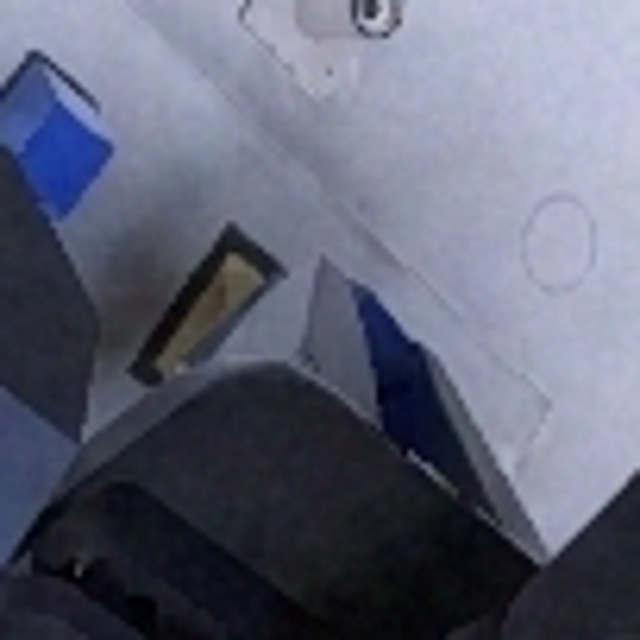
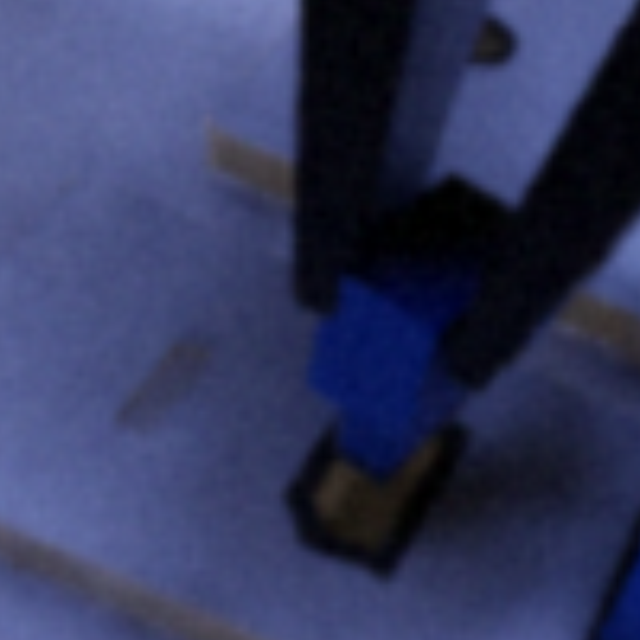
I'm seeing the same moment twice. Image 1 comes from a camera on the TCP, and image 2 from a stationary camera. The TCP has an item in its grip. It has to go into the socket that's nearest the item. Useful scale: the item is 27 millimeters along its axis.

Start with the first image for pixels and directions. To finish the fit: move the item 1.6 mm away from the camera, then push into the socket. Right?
No. Tilt the item's back end 7.2 deg up in the image and 6.4 deg away from the camera, pivoting on its leading end. Then make that move, and guide it straight in.
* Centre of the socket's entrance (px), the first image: (217,329)
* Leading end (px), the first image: (247,337)
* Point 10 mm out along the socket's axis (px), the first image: (255,339)
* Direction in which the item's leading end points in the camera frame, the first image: [-0.38, -0.17, 0.91]
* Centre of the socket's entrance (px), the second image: (376,476)
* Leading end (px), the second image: (395,427)
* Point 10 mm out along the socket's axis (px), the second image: (381,428)
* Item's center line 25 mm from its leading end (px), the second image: (442,259)
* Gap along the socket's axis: 10.5 mm
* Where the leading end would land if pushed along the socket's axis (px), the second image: (390,477)
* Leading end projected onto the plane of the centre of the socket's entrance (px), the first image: (207,326)
